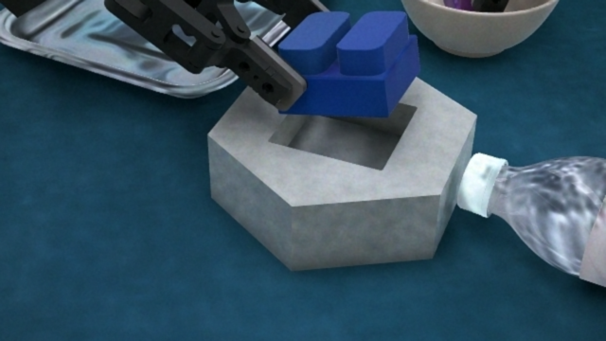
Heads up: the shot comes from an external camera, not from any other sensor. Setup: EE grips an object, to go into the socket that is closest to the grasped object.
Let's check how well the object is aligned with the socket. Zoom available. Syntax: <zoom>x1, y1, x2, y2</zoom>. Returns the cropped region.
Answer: <zoom>150, 0, 430, 280</zoom>
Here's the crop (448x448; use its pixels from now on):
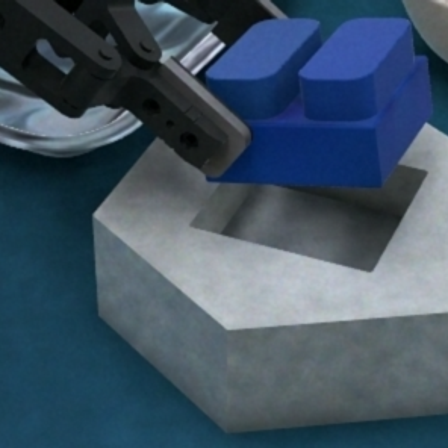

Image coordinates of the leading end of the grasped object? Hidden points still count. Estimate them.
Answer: (322, 148)

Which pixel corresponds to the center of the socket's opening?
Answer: (311, 198)

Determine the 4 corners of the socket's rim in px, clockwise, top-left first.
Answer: (257, 131), (428, 171), (372, 273), (188, 226)

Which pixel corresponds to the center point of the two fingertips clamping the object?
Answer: (268, 111)

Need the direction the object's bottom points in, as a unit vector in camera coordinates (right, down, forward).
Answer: [0.14, 0.87, 0.47]

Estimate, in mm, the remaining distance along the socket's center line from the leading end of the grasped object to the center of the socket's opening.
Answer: 16.9 mm

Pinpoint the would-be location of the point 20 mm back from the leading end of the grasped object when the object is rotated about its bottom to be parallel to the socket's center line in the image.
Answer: (324, 98)

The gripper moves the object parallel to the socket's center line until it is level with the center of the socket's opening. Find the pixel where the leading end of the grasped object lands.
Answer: (320, 188)

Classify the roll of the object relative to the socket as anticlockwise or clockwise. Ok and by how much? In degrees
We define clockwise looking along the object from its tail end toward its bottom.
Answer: anticlockwise, 1 degree

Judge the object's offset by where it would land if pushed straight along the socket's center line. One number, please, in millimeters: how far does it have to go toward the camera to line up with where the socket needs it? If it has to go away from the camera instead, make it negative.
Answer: +5.8 mm

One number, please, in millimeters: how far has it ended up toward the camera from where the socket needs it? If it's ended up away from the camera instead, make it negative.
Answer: -5.8 mm

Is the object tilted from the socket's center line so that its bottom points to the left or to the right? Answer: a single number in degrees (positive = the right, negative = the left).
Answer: 9

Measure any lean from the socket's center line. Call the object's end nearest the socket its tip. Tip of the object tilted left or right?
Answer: Right

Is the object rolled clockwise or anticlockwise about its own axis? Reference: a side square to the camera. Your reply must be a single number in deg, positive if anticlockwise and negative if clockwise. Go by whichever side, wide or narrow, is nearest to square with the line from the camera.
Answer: -22

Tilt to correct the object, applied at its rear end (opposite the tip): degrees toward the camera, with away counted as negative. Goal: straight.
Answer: 9°

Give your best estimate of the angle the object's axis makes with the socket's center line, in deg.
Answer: 13 degrees
